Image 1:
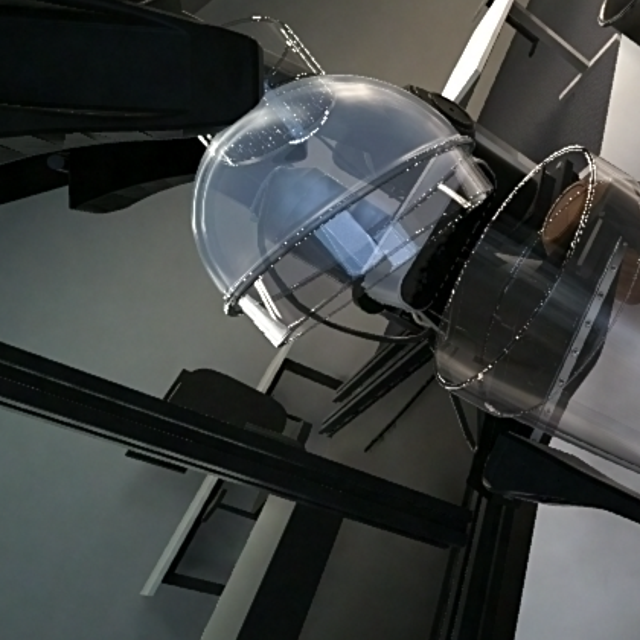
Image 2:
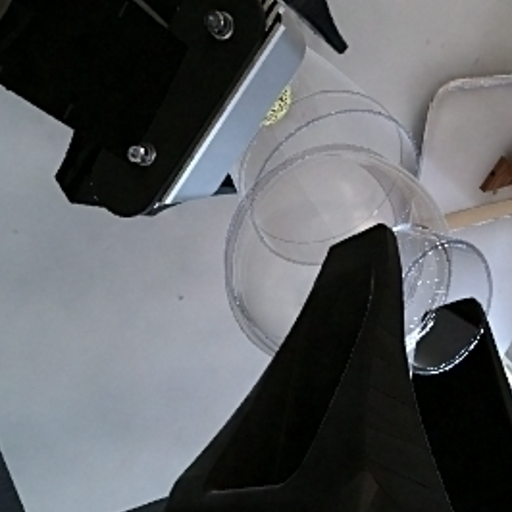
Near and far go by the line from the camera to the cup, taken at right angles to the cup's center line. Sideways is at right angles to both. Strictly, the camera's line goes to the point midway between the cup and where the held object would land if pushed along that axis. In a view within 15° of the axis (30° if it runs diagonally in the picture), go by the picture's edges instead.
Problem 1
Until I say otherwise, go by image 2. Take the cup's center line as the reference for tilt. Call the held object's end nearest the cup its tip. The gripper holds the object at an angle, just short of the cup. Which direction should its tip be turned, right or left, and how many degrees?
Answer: Right, 18 degrees

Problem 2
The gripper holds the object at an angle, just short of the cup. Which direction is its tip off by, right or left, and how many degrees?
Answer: Left, 18 degrees

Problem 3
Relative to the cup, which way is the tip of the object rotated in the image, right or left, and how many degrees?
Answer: Left, 18 degrees

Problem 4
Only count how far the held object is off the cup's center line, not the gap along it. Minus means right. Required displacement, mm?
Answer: -20.9 mm

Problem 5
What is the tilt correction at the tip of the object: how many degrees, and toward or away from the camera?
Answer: 18° toward the camera

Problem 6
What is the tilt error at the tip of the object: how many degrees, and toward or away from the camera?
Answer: 18° away from the camera
